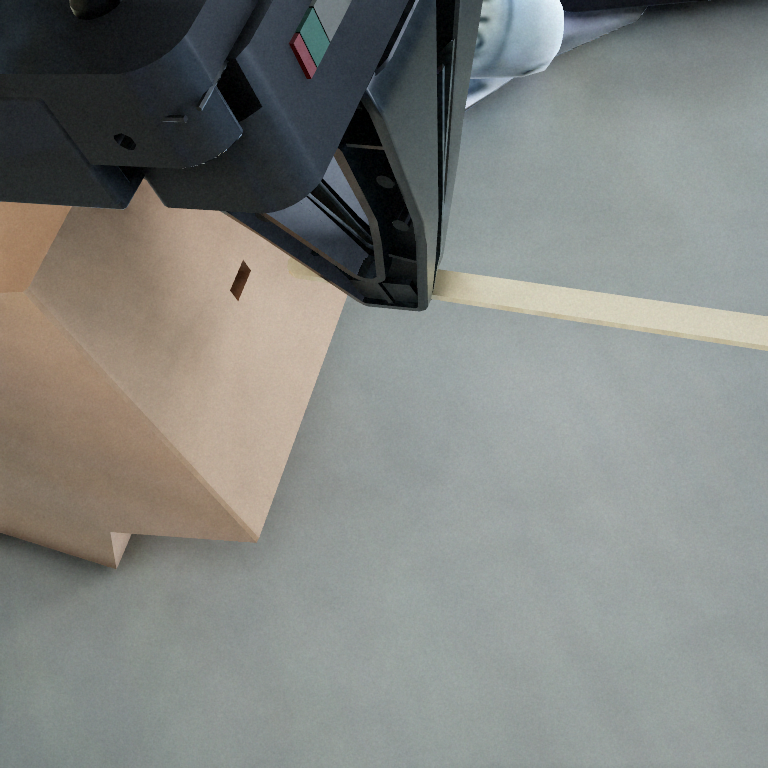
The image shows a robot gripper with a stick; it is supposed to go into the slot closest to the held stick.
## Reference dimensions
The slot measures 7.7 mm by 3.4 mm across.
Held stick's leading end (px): (289, 262)
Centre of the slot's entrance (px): (240, 280)
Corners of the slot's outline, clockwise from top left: (243, 259), (251, 270), (238, 301), (229, 290)
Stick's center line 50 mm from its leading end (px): (542, 300)
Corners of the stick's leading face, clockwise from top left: (292, 250), (295, 254), (285, 274), (283, 270)
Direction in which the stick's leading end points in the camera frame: [-0.91, -0.17, 0.38]
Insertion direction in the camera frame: [-0.89, 0.00, 0.46]
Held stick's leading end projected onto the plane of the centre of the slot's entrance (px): (240, 264)
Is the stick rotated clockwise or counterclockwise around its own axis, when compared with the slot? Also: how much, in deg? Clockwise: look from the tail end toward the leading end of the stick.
Counterclockwise, 1°
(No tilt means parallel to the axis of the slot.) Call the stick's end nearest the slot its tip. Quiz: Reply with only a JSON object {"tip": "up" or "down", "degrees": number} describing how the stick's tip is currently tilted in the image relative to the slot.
{"tip": "up", "degrees": 10}
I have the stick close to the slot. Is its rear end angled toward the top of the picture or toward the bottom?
Bottom
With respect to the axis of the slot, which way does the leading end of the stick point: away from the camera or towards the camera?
Towards
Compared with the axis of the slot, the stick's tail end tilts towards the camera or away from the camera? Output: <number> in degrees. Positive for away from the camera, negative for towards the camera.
4
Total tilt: 11°
